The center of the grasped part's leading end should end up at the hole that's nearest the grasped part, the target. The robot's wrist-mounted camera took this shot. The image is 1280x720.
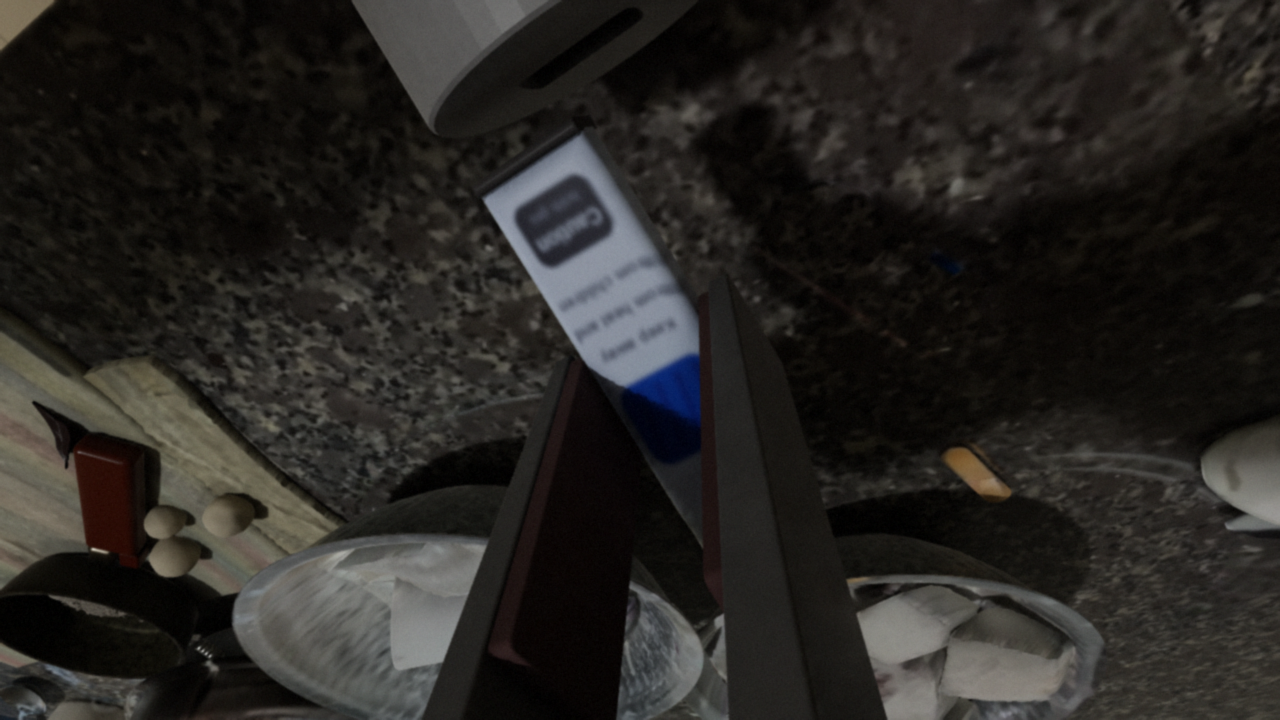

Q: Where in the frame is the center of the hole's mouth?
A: (581, 50)
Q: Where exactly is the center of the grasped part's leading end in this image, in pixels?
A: (530, 150)
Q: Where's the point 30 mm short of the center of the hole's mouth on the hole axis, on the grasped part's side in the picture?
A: (671, 218)
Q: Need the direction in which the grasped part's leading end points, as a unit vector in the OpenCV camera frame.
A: [-0.50, -0.83, -0.24]
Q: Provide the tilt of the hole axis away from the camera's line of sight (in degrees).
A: 78
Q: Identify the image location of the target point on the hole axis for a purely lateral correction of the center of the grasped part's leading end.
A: (612, 107)
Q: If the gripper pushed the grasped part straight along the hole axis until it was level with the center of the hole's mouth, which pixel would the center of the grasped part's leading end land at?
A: (497, 91)
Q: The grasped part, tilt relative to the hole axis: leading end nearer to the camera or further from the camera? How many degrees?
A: 1° nearer
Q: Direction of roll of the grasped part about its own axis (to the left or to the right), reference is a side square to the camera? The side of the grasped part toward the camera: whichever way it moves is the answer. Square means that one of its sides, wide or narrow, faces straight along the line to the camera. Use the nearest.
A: Left
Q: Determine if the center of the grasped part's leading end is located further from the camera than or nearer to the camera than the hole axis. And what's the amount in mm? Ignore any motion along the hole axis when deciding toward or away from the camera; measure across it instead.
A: 6 mm nearer
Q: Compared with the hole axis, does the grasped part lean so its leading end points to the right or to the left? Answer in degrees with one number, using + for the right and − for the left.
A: -1
